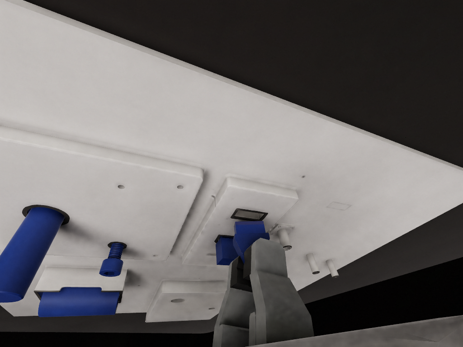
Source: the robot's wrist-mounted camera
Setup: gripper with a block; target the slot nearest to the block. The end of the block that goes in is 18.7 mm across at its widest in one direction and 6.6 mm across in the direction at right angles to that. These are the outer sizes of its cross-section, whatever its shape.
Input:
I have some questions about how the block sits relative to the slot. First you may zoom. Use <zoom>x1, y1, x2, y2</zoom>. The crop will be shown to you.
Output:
<zoom>200, 180, 300, 280</zoom>
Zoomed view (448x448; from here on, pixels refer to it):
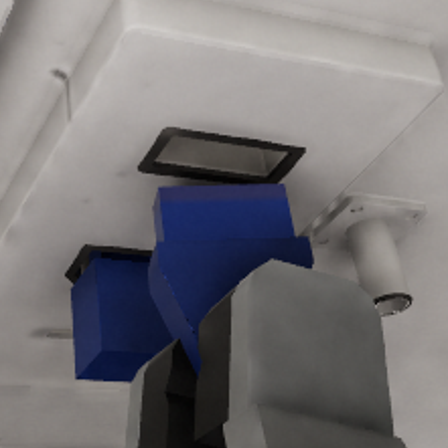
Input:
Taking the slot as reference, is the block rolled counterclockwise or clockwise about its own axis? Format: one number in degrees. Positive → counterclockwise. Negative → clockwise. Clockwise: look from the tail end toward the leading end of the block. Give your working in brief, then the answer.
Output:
Across its leading end, its midline runs from (155, 197) to (279, 194)
Matched to the slot, that would run from (160, 189) to (273, 202)
So it's rolled about 16° counterclockwise
Answer: 16
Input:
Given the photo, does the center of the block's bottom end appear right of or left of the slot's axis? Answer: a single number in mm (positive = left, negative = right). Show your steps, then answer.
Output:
Leading end at (218, 195), slot at (222, 159)
Gap along the axis ≈ 6.7 mm
Pushed straight in, it lands at (211, 157)
Its miss has a component of 11.0 px left
Scale that way ≈ 6.57 px/mm
Offset = 11.0 / 6.57 = 1.7 mm
Answer: 1.7
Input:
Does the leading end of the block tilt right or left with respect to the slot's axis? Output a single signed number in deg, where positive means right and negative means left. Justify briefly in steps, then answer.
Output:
Leading end at (218, 195)
10 mm back along its center line: (228, 260)
If it were straight, that would be at (229, 258)
The difference has a component of 1.8 px left
At about 7.15 px/mm, that's 1.8 / 7.15 = 0.3 mm
Its tail end leans asin(0.3 / 10) = 2° that way, so its leading end points right
Answer: 2
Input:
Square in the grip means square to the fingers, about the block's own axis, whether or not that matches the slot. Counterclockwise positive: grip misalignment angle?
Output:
+16°
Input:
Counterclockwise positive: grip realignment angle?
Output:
-16°
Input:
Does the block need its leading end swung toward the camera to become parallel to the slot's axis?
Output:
No
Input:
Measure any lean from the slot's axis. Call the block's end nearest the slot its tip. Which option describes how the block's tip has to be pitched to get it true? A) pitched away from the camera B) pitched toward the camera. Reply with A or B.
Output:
A
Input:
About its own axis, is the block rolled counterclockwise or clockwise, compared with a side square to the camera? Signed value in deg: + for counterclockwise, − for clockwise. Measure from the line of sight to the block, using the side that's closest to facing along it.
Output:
-15
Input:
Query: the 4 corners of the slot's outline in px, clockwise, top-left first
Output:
(173, 135), (293, 153), (267, 182), (150, 166)
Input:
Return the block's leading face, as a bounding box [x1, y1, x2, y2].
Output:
[152, 183, 284, 207]
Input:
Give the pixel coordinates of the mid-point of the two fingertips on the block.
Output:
(245, 316)
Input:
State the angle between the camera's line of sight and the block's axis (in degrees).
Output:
64°
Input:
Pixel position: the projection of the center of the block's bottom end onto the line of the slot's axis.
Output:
(230, 198)
